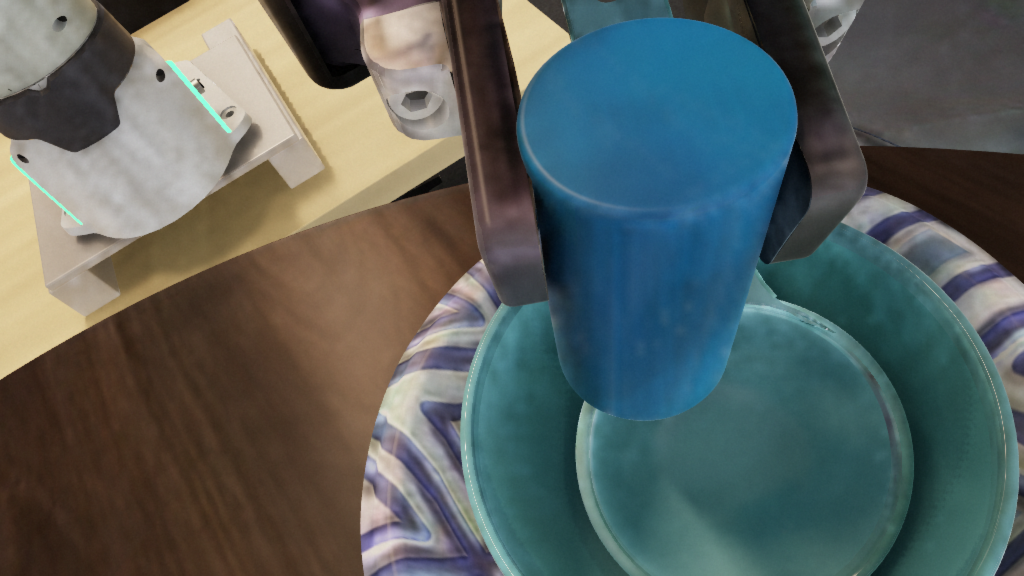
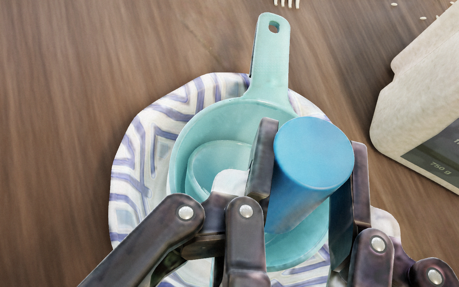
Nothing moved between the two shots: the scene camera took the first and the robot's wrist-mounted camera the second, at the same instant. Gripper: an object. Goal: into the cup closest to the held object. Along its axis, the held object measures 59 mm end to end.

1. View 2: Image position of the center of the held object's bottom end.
(272, 204)

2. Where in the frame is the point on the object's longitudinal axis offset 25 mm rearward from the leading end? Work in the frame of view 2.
(288, 185)

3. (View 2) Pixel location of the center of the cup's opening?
(260, 177)

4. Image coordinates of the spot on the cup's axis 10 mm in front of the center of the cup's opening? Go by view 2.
(266, 170)

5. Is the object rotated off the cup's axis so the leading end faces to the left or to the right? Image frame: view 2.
Right

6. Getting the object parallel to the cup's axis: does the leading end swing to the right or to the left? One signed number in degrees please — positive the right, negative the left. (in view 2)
-5

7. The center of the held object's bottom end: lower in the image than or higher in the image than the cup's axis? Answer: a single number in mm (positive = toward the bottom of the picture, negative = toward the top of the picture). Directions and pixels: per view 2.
14.1

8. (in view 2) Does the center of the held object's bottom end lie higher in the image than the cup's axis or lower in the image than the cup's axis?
Lower

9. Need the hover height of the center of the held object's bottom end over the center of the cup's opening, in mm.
2.3 mm

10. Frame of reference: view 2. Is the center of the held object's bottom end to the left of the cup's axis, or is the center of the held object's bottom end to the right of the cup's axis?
Right

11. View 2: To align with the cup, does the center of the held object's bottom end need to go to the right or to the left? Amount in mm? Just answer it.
Left, 5.4 mm

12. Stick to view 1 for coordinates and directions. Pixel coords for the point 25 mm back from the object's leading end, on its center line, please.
(643, 272)

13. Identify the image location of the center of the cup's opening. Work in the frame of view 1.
(705, 401)

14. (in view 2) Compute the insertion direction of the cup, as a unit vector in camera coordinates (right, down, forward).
[-0.26, 0.38, 0.89]

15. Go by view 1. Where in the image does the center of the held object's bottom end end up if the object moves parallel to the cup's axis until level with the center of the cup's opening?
(642, 349)

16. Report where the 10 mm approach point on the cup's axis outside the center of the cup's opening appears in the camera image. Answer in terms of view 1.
(703, 377)

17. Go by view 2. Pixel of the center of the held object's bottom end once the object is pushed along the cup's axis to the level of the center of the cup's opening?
(271, 205)

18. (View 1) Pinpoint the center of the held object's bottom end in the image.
(640, 344)

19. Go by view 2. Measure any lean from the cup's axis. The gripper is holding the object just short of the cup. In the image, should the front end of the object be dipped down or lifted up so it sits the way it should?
up
